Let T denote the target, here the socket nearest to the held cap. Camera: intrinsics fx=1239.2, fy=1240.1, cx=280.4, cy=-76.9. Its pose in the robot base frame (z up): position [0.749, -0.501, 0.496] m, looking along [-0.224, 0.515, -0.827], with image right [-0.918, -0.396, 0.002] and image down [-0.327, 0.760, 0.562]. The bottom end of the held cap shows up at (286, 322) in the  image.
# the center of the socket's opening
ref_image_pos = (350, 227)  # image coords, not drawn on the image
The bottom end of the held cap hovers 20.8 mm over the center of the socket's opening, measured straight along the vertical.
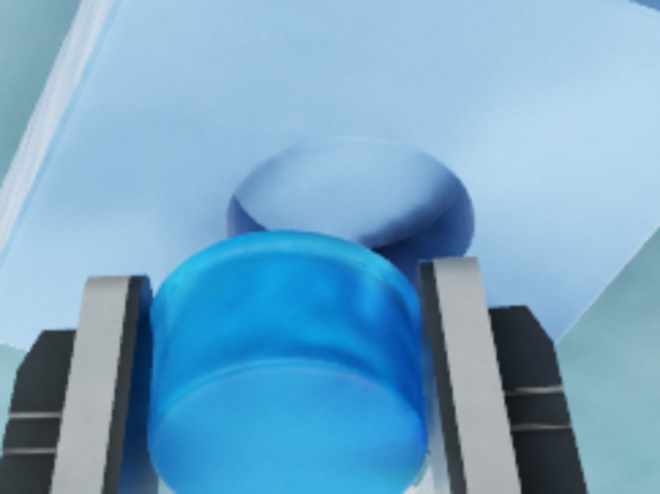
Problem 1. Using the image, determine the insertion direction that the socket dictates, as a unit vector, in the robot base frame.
[0.00, 0.00, -1.00]
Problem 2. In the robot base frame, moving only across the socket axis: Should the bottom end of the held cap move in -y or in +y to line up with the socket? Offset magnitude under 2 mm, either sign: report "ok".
+y
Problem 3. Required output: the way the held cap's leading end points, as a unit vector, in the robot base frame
[0.00, 0.02, -1.00]
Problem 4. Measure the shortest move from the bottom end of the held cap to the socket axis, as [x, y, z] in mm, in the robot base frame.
[-10.7, 2.6, 0.0]
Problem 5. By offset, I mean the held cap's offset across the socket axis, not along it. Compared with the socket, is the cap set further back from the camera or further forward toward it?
Further forward
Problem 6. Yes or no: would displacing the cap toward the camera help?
No
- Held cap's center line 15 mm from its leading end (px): (288, 434)
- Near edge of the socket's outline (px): (348, 135)
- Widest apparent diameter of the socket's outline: 249 px
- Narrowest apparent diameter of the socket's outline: 171 px
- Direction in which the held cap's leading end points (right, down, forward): [-0.01, -0.54, 0.84]
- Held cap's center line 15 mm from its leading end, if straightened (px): (287, 436)
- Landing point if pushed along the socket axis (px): (285, 192)
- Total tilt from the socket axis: 1°
